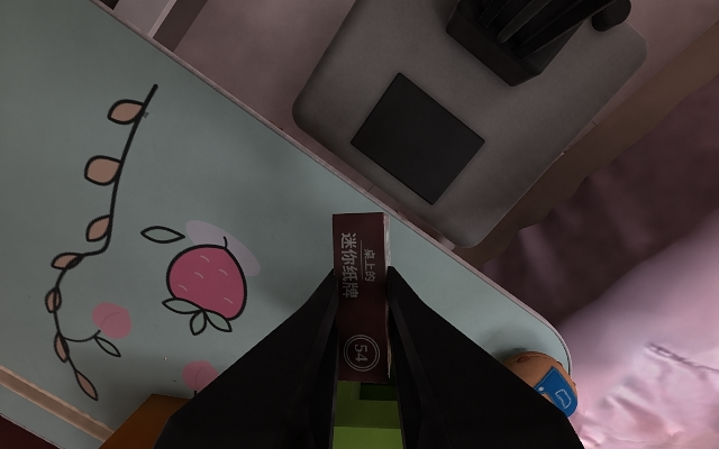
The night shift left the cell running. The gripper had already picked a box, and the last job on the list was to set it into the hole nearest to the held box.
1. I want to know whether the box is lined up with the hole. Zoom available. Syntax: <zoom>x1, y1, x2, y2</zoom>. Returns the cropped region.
<zoom>150, 119, 480, 449</zoom>
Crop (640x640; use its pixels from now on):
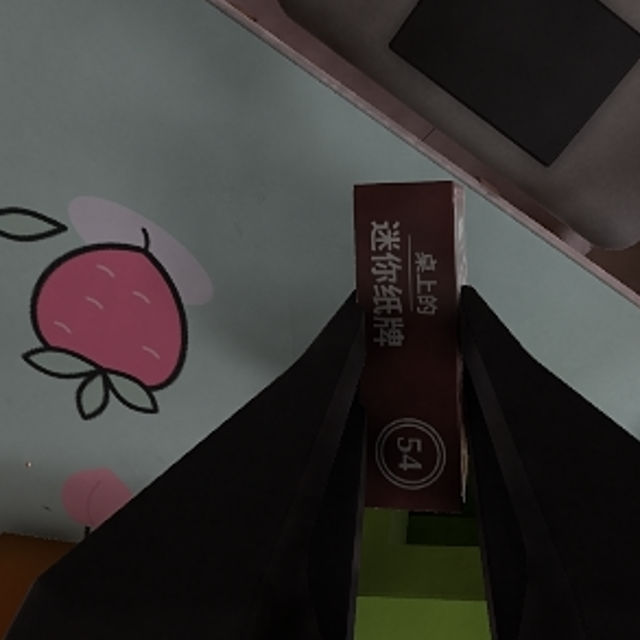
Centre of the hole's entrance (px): [437, 477]
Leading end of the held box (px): [425, 459]
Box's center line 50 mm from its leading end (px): [418, 236]
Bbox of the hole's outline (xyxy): [387, 425, 484, 547]
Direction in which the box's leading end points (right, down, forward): [0.03, 1.00, 0.01]
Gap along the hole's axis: 28.4 mm
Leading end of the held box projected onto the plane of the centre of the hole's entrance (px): [429, 562]

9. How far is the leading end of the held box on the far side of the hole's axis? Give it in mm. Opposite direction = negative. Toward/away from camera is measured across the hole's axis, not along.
-27.3

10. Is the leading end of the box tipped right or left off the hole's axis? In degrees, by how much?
Left, 1 degree

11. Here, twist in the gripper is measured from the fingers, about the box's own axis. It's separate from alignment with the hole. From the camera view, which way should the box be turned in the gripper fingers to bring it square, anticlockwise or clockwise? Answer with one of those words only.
anticlockwise

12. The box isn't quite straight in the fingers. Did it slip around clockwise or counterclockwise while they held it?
It slipped around clockwise, 8 degrees.

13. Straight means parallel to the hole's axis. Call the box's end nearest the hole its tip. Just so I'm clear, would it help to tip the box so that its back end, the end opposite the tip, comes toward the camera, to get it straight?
Yes

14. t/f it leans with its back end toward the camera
false

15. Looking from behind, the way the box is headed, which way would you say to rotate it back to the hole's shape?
Counterclockwise.

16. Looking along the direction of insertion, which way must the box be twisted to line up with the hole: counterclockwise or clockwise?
counterclockwise

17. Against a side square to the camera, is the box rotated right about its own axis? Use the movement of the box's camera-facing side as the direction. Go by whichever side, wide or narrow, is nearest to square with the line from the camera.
No
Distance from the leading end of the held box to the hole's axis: 27.4 mm
